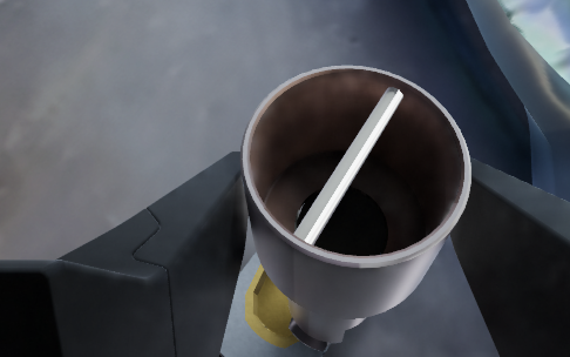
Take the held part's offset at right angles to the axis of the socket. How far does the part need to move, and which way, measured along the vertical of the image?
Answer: 5.4 mm toward the top
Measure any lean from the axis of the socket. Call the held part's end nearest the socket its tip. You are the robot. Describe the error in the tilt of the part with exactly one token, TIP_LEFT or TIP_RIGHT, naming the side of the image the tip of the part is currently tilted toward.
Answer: TIP_LEFT
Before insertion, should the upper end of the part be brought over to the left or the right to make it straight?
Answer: left
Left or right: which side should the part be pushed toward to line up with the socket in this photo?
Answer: left
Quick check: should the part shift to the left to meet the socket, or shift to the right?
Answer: It should shift to the left.
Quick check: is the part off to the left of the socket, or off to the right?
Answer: It's off to the right.
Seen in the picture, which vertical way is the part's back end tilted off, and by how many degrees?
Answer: Up, 10°
